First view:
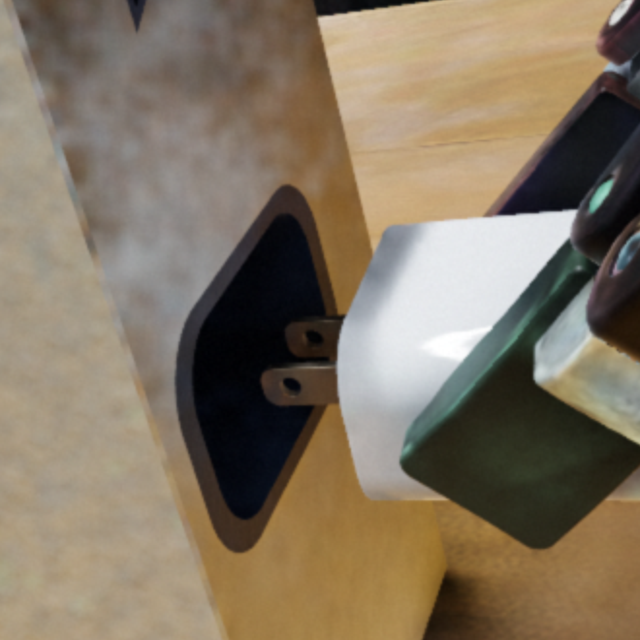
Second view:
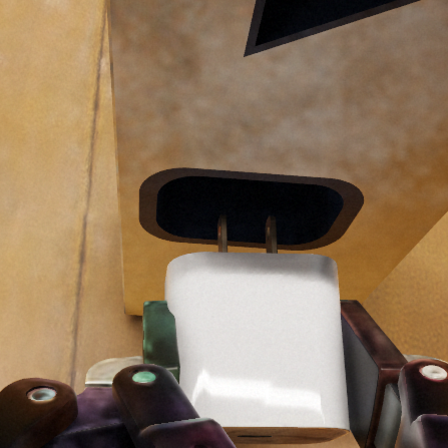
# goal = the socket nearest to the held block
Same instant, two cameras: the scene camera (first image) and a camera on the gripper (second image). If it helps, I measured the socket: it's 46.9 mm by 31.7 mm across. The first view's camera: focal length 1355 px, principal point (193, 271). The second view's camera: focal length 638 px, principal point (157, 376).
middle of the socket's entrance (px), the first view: (268, 359)
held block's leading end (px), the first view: (275, 361)
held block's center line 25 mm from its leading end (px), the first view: (445, 353)
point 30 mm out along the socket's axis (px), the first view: (470, 357)
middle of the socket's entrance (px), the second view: (246, 213)
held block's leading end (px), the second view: (246, 218)
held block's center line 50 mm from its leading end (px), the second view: (253, 405)
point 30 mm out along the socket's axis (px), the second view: (242, 322)
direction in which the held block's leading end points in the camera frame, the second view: [0.00, -0.97, 0.24]
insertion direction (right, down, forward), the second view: [0.06, -0.97, 0.25]
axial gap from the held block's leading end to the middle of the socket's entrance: 1.0 mm
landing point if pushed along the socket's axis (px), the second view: (246, 214)
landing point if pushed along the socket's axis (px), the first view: (269, 361)
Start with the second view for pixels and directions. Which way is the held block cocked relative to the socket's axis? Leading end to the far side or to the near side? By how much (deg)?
near side, 1°
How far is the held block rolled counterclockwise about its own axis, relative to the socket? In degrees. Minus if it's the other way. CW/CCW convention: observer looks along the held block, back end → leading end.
-1
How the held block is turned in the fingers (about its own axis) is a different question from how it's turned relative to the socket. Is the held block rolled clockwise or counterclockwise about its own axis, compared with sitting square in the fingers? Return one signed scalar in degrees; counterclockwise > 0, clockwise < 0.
-1
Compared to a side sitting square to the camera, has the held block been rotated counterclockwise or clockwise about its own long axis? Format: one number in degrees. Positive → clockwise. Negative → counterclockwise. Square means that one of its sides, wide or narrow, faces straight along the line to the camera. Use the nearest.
12
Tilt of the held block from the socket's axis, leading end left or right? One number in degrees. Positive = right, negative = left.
-4
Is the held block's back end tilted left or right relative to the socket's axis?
right
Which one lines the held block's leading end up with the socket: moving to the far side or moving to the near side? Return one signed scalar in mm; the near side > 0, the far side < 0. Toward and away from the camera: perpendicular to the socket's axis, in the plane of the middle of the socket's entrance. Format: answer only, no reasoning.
0.4
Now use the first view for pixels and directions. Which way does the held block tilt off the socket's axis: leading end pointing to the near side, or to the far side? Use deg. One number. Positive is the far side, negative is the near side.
-3
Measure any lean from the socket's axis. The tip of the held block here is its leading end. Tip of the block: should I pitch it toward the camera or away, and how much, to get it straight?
Away, 3°
